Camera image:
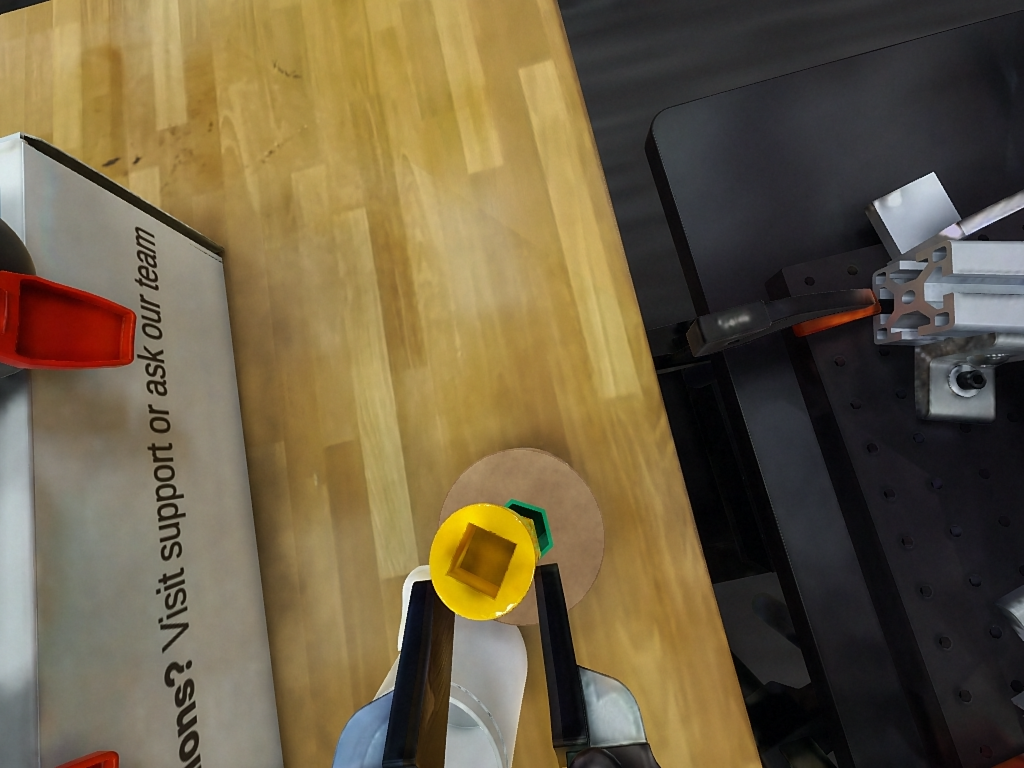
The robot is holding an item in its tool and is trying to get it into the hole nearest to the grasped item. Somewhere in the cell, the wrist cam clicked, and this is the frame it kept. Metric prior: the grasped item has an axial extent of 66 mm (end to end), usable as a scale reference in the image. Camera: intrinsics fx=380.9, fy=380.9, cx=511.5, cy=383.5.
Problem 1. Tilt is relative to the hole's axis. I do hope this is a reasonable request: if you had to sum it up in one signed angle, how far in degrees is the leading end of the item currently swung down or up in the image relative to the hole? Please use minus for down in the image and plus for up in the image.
-10°
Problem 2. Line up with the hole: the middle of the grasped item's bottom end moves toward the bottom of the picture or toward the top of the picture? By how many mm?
1.8 mm down
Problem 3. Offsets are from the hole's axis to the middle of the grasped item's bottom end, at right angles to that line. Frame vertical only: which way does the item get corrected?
Toward the bottom
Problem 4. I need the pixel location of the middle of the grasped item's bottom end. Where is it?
[508, 544]
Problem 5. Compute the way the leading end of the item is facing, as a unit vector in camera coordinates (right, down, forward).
[0.10, 0.33, 0.94]
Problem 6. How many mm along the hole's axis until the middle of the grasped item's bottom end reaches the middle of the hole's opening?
Hard to tell from nearly end-on: roughly 11 to 32 mm. A side view would settle it.
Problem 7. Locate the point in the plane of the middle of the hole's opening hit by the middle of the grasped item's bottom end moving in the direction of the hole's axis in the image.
[513, 530]
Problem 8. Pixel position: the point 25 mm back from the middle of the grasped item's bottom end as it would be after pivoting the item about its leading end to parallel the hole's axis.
[502, 561]
